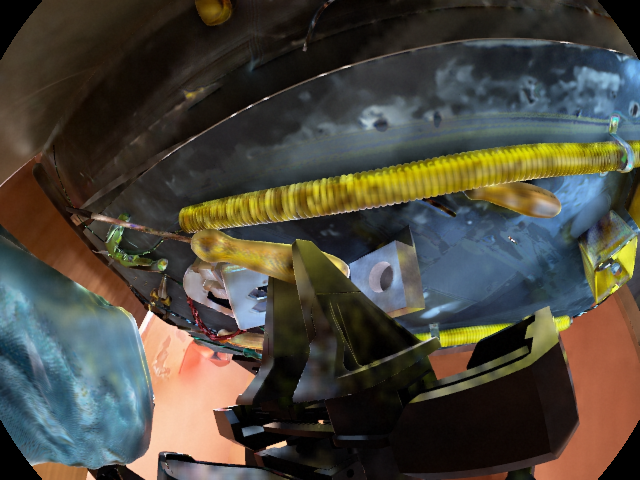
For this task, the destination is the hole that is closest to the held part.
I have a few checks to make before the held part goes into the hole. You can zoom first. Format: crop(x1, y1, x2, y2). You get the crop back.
crop(240, 150, 490, 400)
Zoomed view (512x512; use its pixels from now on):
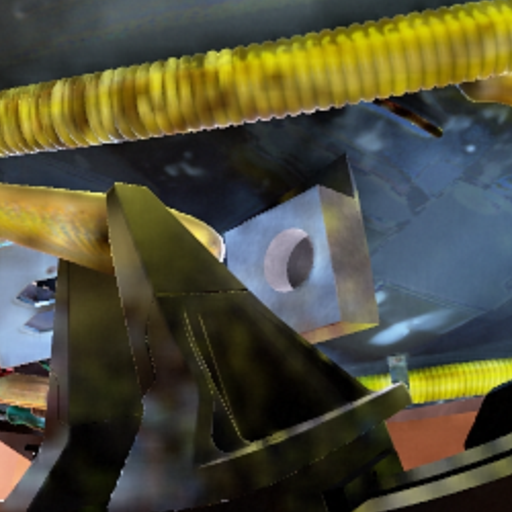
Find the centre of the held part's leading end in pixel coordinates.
[213, 254]
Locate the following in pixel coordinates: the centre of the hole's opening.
[287, 260]
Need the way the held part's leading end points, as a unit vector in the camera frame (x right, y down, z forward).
[0.81, 0.22, 0.55]
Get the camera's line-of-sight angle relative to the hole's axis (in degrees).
42 degrees
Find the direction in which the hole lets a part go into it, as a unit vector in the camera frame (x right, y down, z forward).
[0.81, 0.23, 0.54]
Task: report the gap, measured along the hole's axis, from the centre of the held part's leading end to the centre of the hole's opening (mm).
35.4 mm
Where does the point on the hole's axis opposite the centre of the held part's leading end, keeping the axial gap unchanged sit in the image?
[209, 243]
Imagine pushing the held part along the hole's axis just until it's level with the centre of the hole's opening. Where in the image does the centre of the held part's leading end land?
[292, 270]
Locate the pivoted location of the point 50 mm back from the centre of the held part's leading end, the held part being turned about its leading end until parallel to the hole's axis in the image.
[54, 221]
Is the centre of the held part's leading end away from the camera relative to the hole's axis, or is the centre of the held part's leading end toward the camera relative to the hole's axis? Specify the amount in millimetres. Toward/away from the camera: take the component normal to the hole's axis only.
toward, 3.0 mm
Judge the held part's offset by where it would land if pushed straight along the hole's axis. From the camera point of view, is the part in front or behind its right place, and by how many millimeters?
In front, 3.0 mm
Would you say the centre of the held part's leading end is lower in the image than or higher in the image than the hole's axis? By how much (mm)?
lower, 3.1 mm
